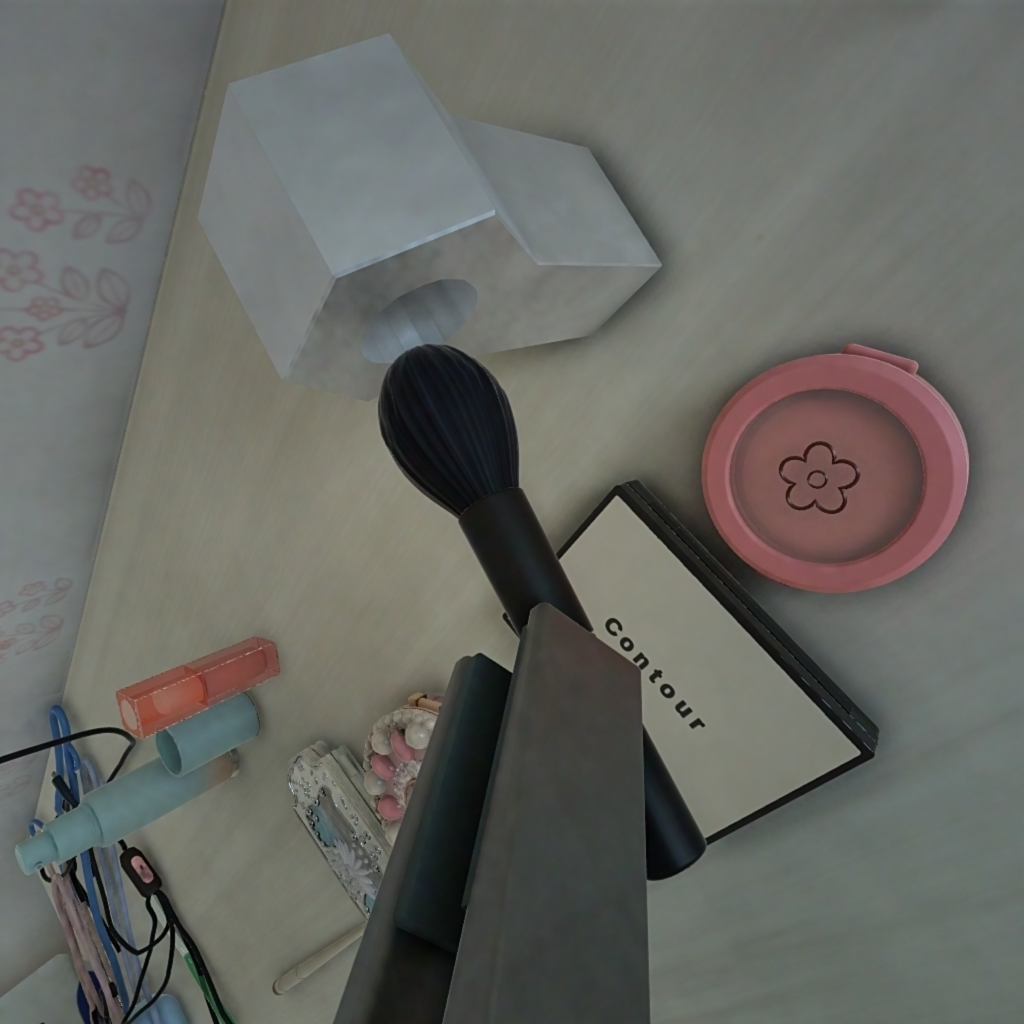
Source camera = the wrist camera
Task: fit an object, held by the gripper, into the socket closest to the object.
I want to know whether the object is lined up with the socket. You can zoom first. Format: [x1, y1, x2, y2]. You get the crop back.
[210, 180, 740, 710]
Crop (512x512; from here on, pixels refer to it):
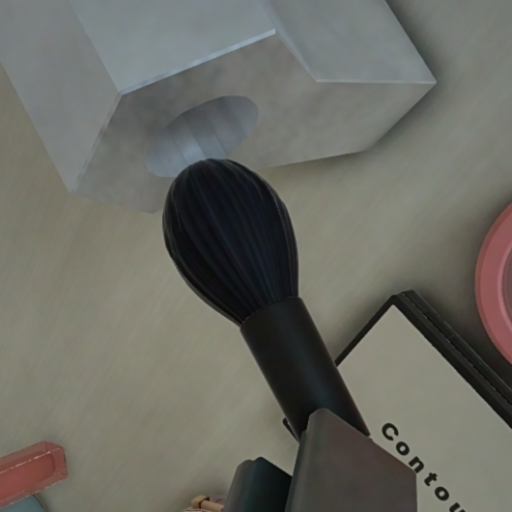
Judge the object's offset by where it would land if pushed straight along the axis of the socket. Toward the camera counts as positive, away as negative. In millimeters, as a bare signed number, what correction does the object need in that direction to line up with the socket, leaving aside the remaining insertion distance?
2
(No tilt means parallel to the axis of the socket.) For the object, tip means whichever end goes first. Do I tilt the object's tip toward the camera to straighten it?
Yes.
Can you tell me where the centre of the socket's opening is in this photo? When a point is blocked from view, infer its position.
(203, 138)
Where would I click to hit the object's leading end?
(196, 171)
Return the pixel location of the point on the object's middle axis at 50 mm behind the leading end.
(297, 365)
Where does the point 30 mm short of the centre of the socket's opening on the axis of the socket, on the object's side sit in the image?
(268, 253)
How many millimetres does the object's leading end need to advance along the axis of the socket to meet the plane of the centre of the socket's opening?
5 mm
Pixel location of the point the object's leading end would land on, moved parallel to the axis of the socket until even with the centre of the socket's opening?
(186, 153)
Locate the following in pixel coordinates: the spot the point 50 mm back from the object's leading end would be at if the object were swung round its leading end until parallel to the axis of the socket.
(304, 366)
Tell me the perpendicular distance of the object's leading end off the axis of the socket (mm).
5 mm
